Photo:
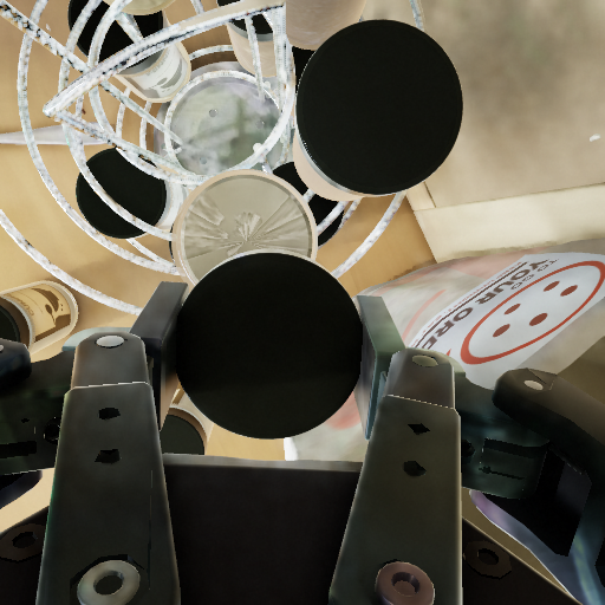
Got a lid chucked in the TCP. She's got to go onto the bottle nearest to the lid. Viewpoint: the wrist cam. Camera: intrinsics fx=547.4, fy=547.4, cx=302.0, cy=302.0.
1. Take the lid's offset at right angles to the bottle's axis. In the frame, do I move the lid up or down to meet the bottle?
up

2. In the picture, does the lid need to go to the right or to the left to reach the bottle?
It needs to go to the left.

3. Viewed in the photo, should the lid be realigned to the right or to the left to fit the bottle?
Left

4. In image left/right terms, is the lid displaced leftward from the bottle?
No
